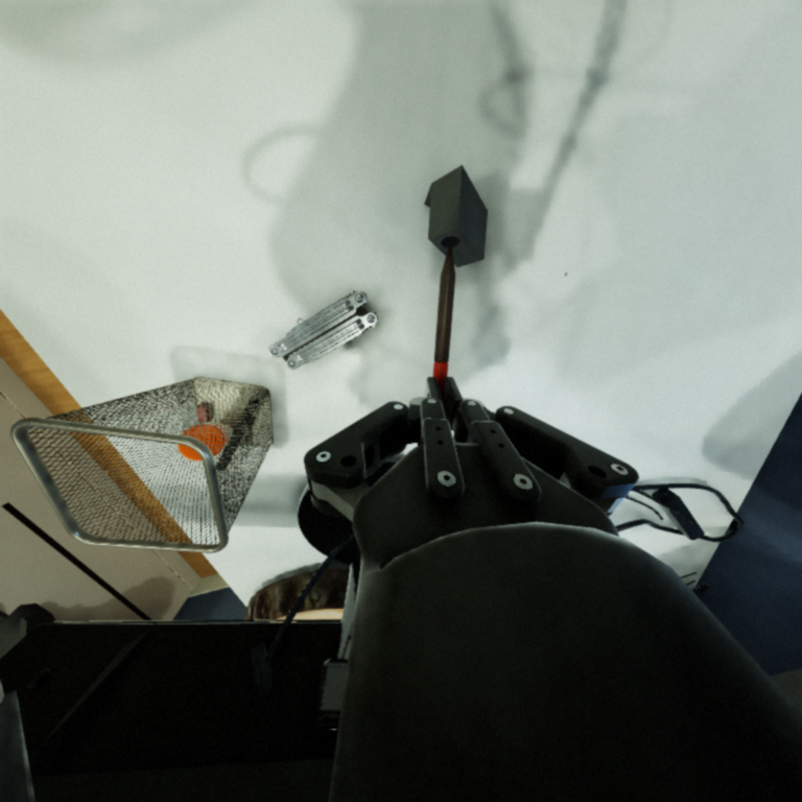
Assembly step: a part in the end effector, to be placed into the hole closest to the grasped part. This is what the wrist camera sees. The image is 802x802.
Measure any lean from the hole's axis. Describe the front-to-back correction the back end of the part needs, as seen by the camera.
Leaning toward the camera
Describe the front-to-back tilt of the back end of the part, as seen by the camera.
Leaning away from the camera
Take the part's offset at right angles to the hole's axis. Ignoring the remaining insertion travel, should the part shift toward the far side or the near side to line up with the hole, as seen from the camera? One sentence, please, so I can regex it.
It should shift toward the near side.
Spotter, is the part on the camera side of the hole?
No
